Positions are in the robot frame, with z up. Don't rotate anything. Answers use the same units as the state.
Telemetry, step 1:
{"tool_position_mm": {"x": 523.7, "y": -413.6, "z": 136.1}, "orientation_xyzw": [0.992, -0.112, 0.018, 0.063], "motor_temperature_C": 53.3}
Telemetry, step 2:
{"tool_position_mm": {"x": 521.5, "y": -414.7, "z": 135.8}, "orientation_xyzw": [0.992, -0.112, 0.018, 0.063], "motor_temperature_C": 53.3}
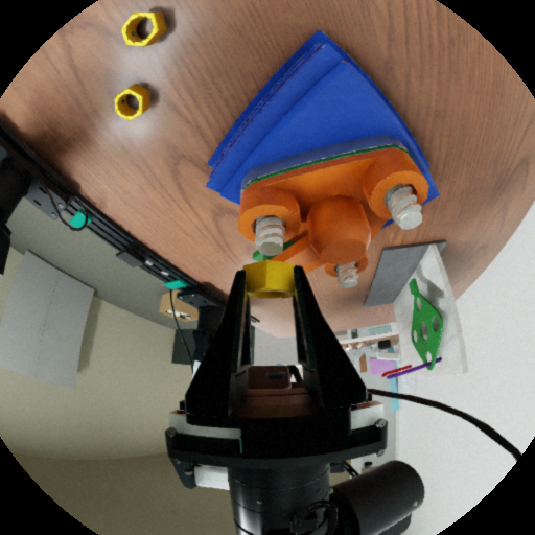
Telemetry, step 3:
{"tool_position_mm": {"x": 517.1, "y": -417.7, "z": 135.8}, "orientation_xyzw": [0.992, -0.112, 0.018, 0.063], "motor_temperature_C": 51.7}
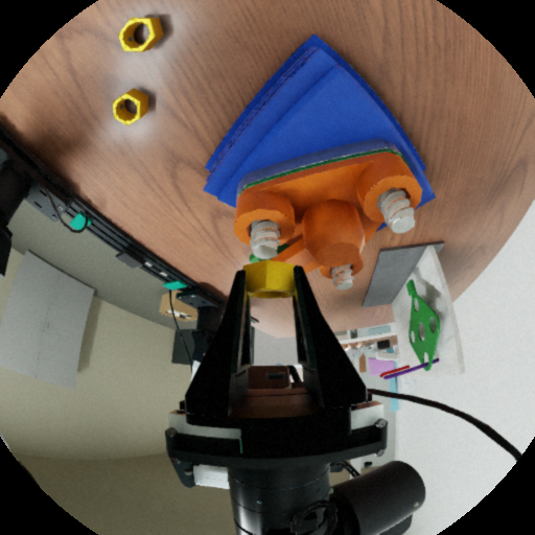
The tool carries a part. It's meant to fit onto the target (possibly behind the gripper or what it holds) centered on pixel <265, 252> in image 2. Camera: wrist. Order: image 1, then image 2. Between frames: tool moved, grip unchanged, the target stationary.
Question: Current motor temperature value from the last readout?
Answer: 51.7 C

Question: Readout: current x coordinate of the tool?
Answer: 517.1

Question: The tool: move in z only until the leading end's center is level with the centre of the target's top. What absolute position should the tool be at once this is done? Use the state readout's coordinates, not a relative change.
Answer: {"x": 517.1, "y": -417.7, "z": 122.0}

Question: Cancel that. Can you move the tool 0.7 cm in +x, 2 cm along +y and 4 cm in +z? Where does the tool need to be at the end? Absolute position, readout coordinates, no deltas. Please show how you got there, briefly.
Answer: Now at {"x": 517.1, "y": -417.7, "z": 135.8}
Move by {"x": 7.0, "y": 20.0, "z": 40.0}
x: 517.1 + 7.0 = 524.1
y: -417.7 + 20.0 = -397.7
z: 135.8 + 40.0 = 175.8
So: {"x": 524.1, "y": -397.7, "z": 175.8}
